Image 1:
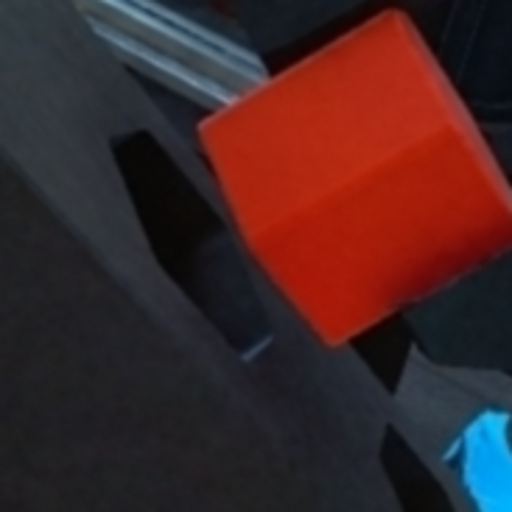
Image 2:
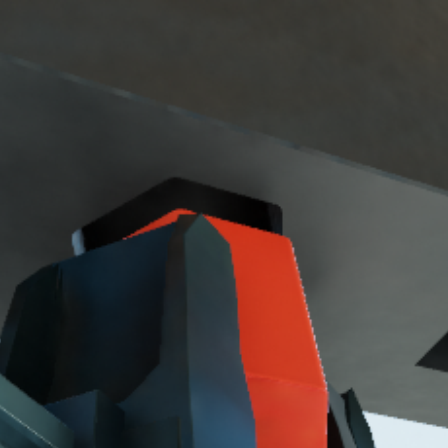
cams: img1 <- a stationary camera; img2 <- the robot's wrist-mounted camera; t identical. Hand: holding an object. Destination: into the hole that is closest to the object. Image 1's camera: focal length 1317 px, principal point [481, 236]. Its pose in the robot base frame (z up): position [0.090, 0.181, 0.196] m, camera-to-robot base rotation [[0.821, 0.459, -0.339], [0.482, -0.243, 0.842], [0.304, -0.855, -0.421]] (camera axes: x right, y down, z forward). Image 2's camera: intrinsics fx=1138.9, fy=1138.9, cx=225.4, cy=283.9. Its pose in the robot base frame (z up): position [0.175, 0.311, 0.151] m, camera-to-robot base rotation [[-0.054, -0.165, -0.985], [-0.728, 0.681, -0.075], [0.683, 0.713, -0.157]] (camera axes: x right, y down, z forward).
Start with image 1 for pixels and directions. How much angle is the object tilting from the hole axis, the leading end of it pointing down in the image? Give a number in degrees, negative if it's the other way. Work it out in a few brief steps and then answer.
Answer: Leading end at [276, 227]
20 mm back along its center line: [417, 145]
If it were straight, that would be at [416, 143]
The difference has a component of 1.3 px down in the image
At about 8.31 px/mm, that's 1.3 / 8.31 = 0.2 mm
Its rear end leans asin(0.2 / 20) = 1° that way, so its leading end points up in the image
=> -1
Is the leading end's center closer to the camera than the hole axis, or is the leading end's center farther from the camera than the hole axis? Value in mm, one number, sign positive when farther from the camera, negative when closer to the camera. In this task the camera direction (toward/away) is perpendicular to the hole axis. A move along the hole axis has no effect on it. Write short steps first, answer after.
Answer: Image 1: leading end at [276, 227], hole at [194, 240]
Image 2: leading end at [188, 293], hole at [182, 261]
Let g be the gap along the axis, d the offset away from image 1's camera, and s the offset downward in image 1
s ≈ 3.8 mm
In image 1 it looks 9.1 mm out along the axis: 0.96 g + 0.27 d = 9.1
In image 2 it looks 0.1 mm across the axis (right is positive): -0.87 d - 0.5 s = 0.1
Solving: g = 10.1 mm, d = -2.3 mm
=> -2.3
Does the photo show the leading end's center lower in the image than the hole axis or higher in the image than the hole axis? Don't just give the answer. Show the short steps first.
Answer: Leading end at [276, 227], hole at [194, 240]
Gap along the axis ≈ 10.1 mm
Pushed straight in, it lands at [206, 269]
Its miss has a component of 30.9 px down in the image
Scale that way ≈ 8.14 px/mm
Offset = 30.9 / 8.14 = 3.8 mm
=> Lower
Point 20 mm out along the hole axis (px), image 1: [331, 158]
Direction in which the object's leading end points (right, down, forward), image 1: [-0.86, 0.50, 0.10]
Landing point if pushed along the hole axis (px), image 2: [180, 242]
